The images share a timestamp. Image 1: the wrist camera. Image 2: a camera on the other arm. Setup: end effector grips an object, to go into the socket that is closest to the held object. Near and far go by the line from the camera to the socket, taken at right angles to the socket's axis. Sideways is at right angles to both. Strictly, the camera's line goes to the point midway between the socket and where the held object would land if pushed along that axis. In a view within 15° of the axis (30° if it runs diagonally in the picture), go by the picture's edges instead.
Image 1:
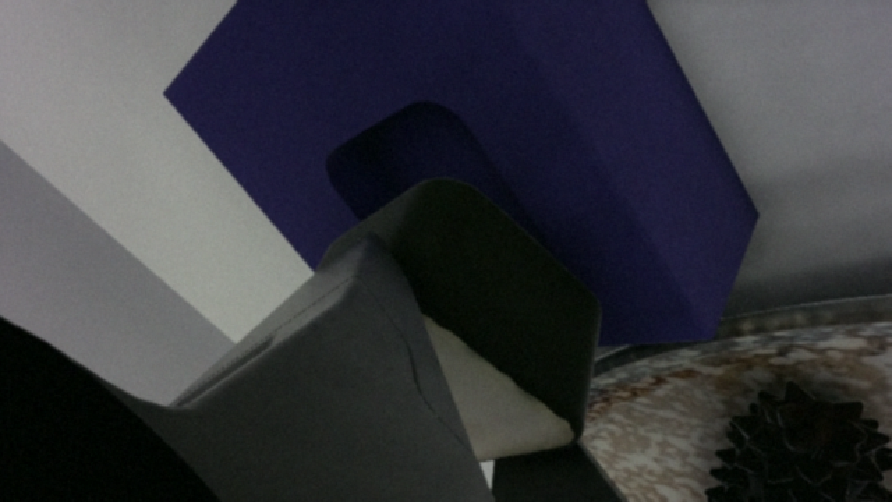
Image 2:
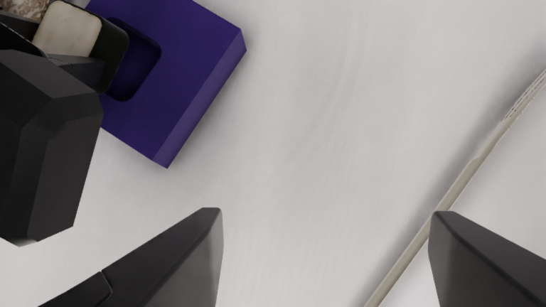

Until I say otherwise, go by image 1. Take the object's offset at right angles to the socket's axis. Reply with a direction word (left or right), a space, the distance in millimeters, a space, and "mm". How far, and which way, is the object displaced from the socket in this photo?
right 10.5 mm
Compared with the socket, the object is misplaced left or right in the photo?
Right
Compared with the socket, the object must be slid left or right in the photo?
Left
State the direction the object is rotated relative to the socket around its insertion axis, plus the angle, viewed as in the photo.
counterclockwise, 5.3°
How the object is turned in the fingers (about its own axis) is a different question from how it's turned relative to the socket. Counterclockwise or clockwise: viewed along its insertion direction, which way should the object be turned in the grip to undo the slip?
It should be turned clockwise in the grip.
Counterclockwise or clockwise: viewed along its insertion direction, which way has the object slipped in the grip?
It has slipped counterclockwise in the grip.
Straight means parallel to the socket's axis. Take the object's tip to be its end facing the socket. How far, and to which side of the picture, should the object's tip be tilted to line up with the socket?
14.3° to the right
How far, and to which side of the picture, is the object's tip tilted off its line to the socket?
14.3° to the left
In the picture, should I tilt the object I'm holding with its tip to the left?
No
